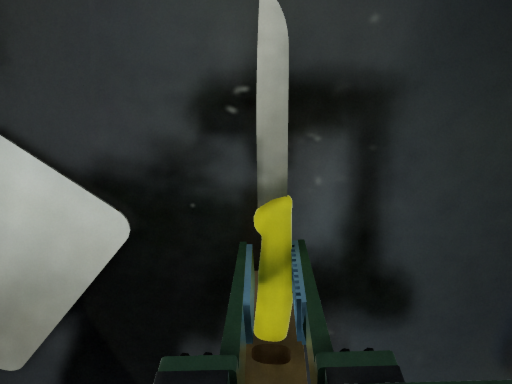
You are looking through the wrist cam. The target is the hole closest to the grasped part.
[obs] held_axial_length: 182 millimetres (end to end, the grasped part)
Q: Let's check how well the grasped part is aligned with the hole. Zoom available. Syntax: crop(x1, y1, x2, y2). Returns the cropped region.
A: crop(190, 210, 350, 370)
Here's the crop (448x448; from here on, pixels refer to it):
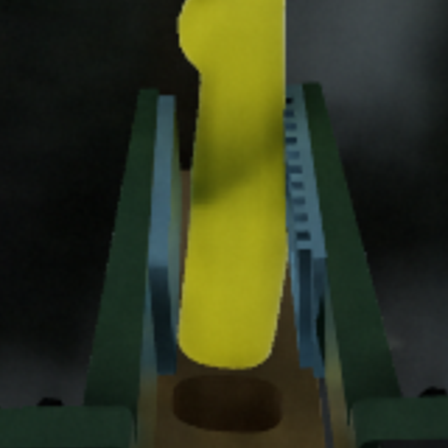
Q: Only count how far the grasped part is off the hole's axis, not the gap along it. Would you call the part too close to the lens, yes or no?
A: No
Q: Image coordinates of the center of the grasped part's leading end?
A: (227, 359)
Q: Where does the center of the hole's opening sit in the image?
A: (227, 402)
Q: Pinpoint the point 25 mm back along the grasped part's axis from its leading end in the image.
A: (232, 269)
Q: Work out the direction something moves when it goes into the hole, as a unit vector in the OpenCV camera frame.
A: [-0.01, 0.88, 0.48]
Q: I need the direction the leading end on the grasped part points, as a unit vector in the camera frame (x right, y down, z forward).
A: [-0.01, 0.88, 0.47]
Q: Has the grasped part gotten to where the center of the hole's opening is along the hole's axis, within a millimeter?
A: no
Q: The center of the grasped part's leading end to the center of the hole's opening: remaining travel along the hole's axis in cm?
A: 1.1 cm
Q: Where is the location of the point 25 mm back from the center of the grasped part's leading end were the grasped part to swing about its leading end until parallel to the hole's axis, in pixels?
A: (231, 269)
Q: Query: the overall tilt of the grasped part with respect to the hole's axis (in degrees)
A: 0.5
